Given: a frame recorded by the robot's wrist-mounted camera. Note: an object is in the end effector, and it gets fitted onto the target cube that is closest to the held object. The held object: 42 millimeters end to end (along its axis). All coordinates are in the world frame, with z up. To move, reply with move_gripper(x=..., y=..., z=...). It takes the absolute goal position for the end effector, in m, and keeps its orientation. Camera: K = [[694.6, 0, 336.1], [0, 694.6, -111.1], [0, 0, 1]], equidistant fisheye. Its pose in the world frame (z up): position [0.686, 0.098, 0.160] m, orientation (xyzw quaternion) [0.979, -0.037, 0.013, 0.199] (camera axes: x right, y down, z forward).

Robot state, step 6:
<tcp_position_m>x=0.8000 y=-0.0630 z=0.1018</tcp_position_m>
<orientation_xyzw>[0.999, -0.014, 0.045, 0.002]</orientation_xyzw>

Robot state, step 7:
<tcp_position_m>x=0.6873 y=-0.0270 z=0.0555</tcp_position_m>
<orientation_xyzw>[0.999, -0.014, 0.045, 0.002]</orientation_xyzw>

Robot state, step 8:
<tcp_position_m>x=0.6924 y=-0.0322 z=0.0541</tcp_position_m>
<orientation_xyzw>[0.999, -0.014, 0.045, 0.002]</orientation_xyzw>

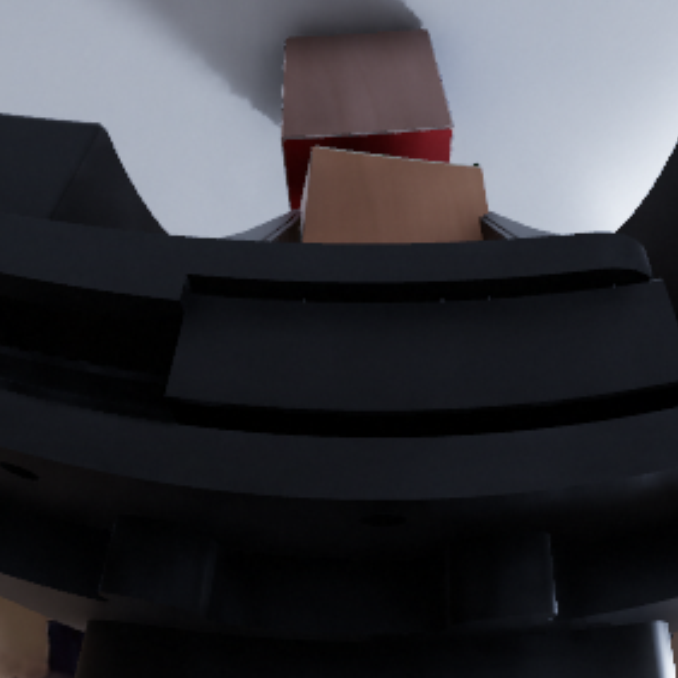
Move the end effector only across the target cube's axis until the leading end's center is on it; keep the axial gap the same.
move_gripper(x=0.6897, y=-0.0326, z=0.0541)

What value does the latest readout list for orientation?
[0.999, -0.014, 0.045, 0.002]

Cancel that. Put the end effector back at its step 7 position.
move_gripper(x=0.6873, y=-0.0270, z=0.0555)
